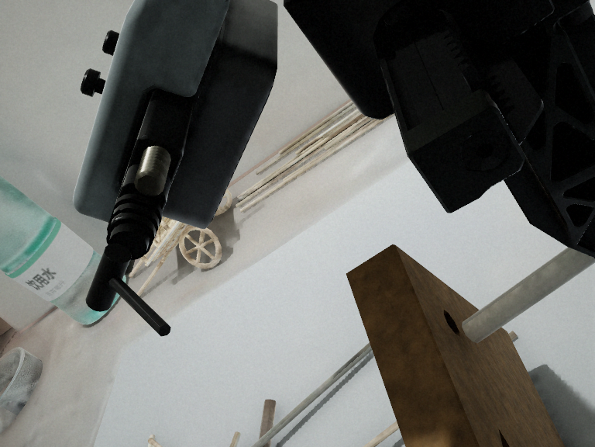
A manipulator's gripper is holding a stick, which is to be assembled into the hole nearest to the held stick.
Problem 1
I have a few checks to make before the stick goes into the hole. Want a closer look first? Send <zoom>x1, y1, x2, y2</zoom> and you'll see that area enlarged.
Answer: <zoom>415, 240, 595, 420</zoom>
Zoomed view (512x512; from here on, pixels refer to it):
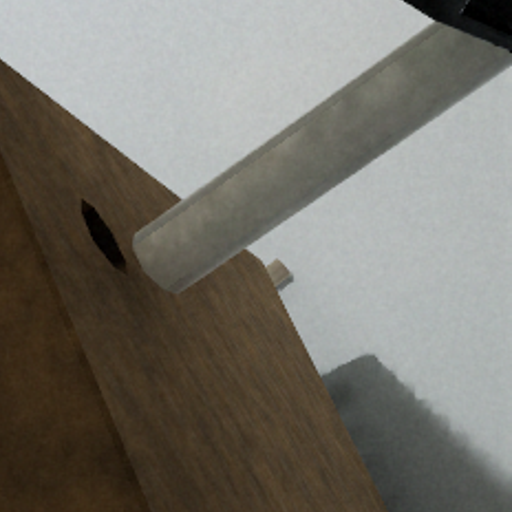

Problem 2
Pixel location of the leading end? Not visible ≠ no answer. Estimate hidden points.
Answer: (155, 264)

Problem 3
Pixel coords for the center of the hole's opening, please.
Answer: (103, 236)

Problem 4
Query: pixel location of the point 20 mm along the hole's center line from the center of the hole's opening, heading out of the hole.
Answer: (278, 139)

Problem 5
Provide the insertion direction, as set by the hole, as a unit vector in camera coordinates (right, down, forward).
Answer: [-0.77, 0.53, 0.35]

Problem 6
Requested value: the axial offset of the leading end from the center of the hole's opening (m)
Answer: 0.0028 m

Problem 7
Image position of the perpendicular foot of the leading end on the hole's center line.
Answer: (127, 223)

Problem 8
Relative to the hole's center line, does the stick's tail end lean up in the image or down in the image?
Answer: Up

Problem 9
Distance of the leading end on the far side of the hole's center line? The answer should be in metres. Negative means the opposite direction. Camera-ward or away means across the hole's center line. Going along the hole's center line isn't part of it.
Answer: 0.0013

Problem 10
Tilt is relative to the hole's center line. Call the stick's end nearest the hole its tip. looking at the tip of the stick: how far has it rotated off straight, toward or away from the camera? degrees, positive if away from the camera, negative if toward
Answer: +9°
